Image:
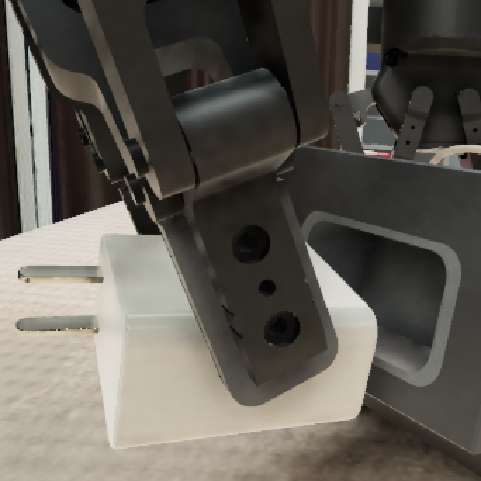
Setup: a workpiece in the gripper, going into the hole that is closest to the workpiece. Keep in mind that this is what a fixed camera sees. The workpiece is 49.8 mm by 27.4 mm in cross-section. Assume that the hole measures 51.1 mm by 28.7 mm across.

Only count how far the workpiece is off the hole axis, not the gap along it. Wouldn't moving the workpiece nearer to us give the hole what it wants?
Yes
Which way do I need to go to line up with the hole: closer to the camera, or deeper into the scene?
Closer to the camera.
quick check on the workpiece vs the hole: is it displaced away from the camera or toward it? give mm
away from the camera, 4.5 mm
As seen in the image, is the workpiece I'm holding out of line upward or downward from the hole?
downward
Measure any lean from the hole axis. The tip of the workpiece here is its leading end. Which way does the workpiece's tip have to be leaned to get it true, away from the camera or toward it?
Away
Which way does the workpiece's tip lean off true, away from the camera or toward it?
Toward
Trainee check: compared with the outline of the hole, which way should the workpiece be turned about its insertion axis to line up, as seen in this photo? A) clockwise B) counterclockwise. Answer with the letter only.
B
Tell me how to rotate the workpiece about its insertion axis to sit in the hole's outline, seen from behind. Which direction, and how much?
Counterclockwise, 11 degrees
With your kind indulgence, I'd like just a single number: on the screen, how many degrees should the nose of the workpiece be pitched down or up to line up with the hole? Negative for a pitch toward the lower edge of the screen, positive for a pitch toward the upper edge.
-3°
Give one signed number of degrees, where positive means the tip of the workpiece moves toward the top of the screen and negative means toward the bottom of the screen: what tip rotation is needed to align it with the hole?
-3
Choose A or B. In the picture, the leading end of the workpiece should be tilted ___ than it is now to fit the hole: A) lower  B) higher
A
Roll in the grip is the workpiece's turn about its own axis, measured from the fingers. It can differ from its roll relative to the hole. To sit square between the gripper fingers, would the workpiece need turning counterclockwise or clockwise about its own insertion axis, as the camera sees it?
Counterclockwise
